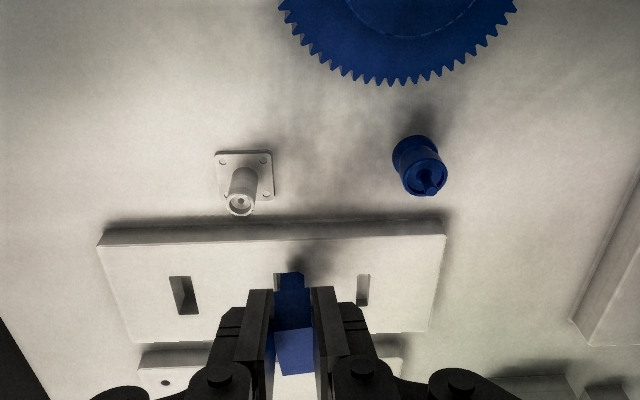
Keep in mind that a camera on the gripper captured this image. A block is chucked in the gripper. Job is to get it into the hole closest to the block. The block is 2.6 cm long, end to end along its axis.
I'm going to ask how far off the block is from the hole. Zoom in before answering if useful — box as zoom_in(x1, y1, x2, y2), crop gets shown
zoom_in(190, 200, 360, 370)
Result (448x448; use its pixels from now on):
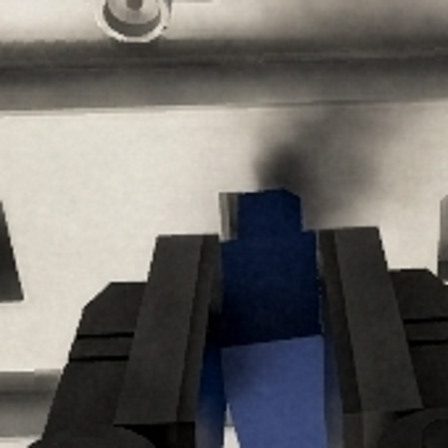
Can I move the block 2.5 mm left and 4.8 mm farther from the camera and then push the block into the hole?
Yes. It's already straight, so go ahead.
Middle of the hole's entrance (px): (259, 242)
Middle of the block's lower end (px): (277, 235)
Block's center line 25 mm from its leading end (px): (281, 394)
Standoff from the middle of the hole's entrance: 3.4 mm
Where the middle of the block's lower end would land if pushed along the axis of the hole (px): (277, 216)
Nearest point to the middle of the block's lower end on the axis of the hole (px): (259, 260)
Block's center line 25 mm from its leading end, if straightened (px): (277, 394)
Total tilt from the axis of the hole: 1 degree
